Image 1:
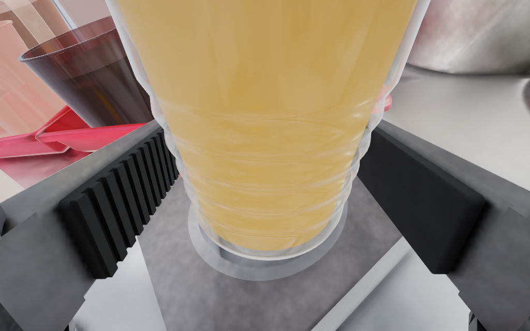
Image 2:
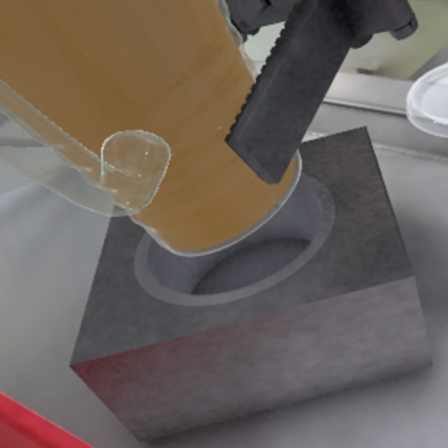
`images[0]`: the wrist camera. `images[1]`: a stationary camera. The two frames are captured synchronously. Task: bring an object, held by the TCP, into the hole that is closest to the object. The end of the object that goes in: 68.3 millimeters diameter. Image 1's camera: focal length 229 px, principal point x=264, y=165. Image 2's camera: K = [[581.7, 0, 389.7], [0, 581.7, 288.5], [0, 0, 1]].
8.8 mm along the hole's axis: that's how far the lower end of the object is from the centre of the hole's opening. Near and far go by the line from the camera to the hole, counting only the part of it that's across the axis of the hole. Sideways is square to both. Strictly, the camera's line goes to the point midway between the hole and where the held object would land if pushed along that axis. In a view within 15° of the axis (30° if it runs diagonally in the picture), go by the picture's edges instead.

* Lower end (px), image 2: x=232, y=198
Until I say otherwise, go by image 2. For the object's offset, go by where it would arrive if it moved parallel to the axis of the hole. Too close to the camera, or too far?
Too far.
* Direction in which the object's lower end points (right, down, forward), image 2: [0.38, 0.62, 0.69]
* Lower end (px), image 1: x=267, y=199
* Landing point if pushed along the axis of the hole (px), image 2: x=240, y=215
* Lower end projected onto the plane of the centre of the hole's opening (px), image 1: x=270, y=210
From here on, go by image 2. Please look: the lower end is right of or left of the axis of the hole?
Right
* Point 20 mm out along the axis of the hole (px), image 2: x=215, y=188
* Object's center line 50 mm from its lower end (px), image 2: x=147, y=89
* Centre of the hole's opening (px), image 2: x=234, y=229
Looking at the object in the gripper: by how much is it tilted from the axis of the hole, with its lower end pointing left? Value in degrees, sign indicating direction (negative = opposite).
-12
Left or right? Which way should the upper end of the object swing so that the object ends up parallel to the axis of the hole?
Right
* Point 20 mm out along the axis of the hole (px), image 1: x=256, y=170
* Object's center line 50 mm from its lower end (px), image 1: x=267, y=91
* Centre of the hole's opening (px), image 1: x=264, y=197
